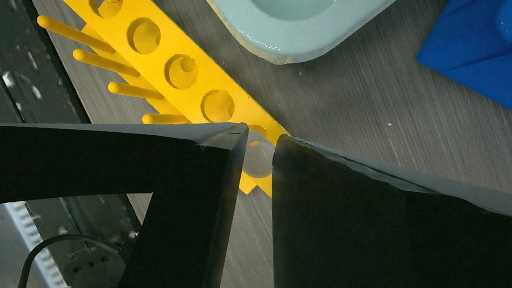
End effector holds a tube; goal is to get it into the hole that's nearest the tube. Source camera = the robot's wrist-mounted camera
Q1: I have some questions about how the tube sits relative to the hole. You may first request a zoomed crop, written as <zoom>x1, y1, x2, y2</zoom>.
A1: <zoom>200, 90, 300, 190</zoom>
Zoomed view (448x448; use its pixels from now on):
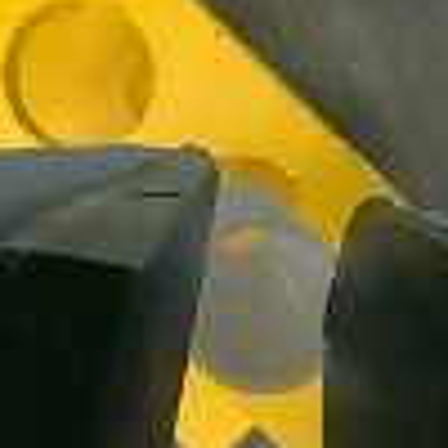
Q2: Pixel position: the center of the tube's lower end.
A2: (237, 219)
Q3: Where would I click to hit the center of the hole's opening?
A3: (240, 231)
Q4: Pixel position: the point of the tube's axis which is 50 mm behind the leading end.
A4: (250, 262)
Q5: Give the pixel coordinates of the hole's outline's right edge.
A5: (316, 231)
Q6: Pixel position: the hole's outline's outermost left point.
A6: (165, 230)
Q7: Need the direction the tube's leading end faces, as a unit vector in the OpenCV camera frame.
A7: [-0.04, -0.10, 0.99]
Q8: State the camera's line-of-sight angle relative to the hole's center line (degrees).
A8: 7.5°
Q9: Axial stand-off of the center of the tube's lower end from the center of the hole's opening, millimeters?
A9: Unclear from nearly end-on: about 0 to 6 mm. A side view would settle it.
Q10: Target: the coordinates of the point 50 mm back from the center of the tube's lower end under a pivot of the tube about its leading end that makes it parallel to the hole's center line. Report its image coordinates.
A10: (197, 274)
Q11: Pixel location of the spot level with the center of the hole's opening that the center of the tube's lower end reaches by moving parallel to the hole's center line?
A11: (238, 217)
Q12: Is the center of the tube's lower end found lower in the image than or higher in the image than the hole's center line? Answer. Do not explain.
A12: Higher
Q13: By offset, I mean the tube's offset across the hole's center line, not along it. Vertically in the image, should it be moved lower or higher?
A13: Lower
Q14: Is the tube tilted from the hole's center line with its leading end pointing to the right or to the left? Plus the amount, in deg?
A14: Left, 5.5°
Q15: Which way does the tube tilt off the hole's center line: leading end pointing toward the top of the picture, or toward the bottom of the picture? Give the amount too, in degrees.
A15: Down, 1.3°
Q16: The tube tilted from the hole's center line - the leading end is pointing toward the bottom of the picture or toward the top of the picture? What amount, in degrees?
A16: Down, 1.3°
